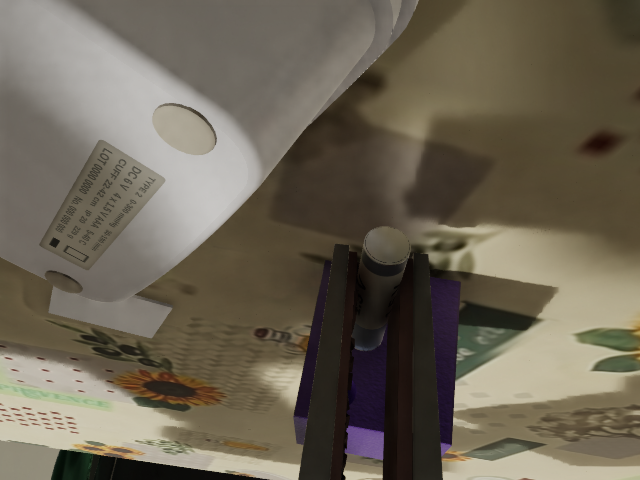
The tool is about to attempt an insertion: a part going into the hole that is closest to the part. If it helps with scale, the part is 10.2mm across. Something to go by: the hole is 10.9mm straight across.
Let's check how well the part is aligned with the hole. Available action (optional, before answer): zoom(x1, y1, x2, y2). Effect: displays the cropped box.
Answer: zoom(250, 210, 470, 430)
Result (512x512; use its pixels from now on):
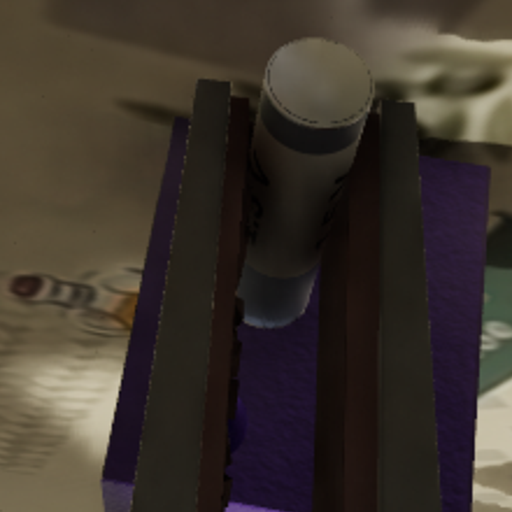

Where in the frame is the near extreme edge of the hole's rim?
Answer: (201, 460)

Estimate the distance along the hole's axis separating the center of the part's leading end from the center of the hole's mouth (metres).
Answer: 0.0304

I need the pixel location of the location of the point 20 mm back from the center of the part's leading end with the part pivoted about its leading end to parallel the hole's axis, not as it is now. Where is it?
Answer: (278, 223)

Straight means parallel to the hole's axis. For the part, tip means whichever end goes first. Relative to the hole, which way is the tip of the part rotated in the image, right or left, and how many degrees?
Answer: Left, 2 degrees

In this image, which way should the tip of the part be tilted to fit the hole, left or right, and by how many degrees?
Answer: Right, 2 degrees

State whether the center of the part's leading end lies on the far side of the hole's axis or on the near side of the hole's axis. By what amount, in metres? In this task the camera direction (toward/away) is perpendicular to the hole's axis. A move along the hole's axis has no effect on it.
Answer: 0.0069 m to the far side

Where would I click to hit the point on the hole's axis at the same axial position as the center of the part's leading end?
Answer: (217, 342)

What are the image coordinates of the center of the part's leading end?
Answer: (264, 294)

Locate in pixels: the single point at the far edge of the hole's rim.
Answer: (214, 382)

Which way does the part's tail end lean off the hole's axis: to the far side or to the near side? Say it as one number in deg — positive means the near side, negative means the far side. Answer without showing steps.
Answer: -5

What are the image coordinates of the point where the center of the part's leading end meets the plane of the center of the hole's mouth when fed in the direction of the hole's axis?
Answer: (248, 378)

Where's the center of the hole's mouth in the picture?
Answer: (208, 420)
